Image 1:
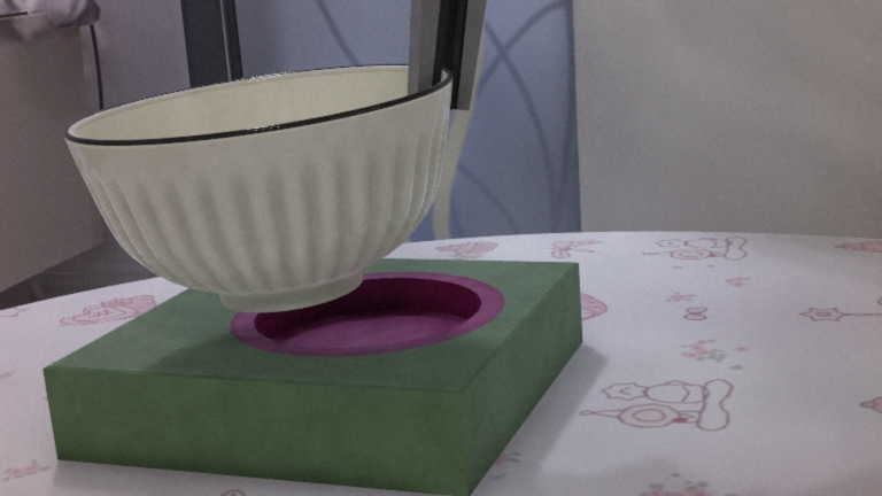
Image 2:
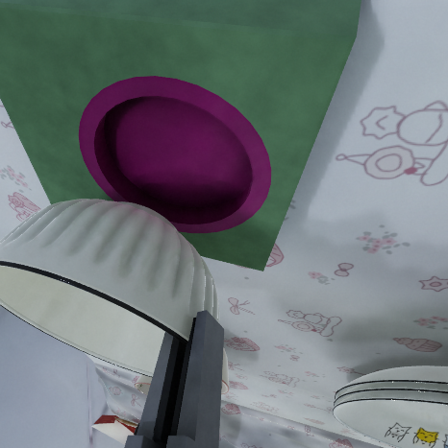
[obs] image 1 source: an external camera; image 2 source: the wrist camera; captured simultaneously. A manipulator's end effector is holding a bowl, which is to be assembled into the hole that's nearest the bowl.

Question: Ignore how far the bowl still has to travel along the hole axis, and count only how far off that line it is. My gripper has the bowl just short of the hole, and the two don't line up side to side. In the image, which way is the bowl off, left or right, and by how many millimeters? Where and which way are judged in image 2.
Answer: Left, 1.4 mm
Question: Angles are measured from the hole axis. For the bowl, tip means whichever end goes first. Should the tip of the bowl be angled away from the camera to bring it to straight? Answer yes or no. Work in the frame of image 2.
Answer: yes
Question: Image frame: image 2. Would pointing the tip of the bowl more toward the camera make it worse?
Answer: Yes
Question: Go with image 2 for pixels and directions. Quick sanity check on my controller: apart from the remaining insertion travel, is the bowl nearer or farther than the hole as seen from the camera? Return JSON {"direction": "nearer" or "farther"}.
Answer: {"direction": "farther"}
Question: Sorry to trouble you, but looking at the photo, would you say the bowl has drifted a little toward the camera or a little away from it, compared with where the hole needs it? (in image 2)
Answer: away
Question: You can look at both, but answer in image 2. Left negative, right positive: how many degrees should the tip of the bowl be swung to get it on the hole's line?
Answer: -2°
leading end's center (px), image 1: (292, 288)
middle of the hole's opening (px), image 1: (367, 309)
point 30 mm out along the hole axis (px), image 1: (360, 225)
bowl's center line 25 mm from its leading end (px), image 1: (280, 214)
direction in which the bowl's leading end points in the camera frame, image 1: [0.13, 0.96, 0.26]
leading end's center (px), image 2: (141, 230)
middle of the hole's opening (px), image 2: (169, 171)
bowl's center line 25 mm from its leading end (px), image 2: (123, 268)
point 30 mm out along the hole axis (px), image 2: (149, 219)
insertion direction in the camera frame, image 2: [0.33, -0.84, 0.44]
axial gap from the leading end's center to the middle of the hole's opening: 16.5 mm
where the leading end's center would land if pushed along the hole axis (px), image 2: (151, 207)
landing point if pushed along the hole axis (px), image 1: (297, 337)
